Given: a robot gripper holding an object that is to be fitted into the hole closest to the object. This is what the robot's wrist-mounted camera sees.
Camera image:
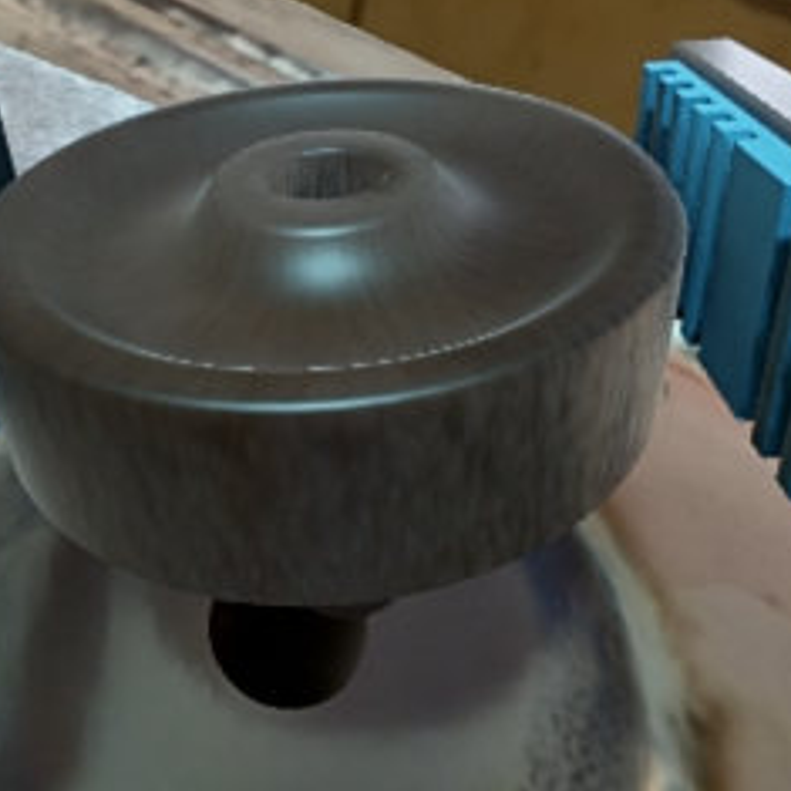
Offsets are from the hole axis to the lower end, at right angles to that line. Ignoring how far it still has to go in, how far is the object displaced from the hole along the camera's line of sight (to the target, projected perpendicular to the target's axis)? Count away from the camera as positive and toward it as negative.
+1.9 mm
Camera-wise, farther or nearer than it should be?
Farther
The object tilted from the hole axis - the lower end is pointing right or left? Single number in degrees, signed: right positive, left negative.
+17
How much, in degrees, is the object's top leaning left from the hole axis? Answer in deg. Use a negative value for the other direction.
+17
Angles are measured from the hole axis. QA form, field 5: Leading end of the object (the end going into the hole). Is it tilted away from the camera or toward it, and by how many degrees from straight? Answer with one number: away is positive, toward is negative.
-6°
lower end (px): (351, 570)
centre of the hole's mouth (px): (289, 622)
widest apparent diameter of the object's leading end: 121 px
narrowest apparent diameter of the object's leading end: 100 px
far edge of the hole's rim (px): (316, 553)
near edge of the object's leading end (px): (331, 622)
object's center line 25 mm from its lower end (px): (339, 412)
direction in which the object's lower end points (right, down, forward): [0.05, 0.88, 0.47]
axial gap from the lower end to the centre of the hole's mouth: 14.3 mm
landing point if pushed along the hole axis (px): (329, 624)
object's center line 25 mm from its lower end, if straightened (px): (399, 449)
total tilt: 18°
